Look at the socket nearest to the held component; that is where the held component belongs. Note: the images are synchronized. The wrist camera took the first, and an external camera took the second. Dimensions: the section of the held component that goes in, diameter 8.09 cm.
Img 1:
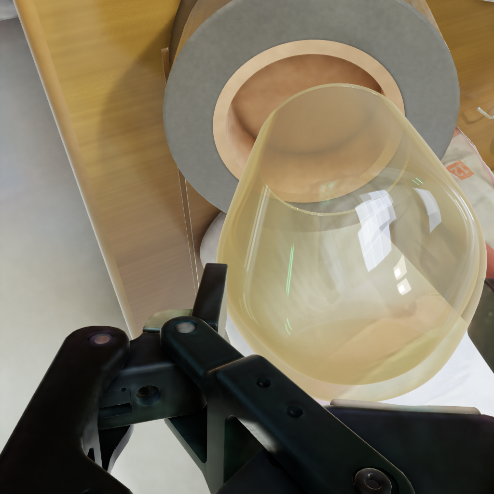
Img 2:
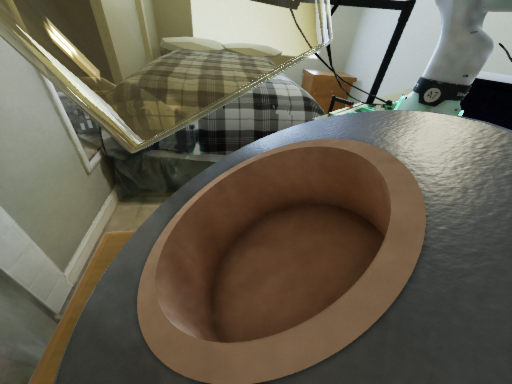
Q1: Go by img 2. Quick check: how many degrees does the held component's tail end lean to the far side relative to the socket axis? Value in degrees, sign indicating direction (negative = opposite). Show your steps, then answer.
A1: If it were straight, the held component would be seen about 85° from end-on
It's seen about 89° from end-on
Its tail end leans 89 - 85 = 4° to the far side, so its leading end points to the near side
Final answer: +4
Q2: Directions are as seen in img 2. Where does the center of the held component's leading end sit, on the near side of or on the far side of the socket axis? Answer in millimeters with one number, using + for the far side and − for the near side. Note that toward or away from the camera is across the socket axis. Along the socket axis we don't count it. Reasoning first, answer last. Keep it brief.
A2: Img 2: leading end at (227, 99), socket at (255, 209)
Img 1: leading end at (331, 155), socket at (306, 132)
Let g be the gap along the axis, d the offset away from img 2's camera, and s the offset to the right in img 2
s ≈ 9.8 mm
In img 2 it looks 36.1 mm out along the axis: 0.83 g + 0.56 d - 0.04 s = 36.1
In img 1 it looks 10.9 mm out along the axis: 0.57 g - 0.82 d + 0.04 s = 10.9
Solving: g = 35.8 mm, d = 12.1 mm
Final answer: +12.1
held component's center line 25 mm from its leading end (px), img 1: (335, 188)
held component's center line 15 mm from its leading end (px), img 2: (202, 50)
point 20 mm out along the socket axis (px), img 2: (229, 165)
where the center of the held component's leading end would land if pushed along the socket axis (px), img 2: (269, 182)
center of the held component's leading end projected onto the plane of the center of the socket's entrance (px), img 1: (326, 111)
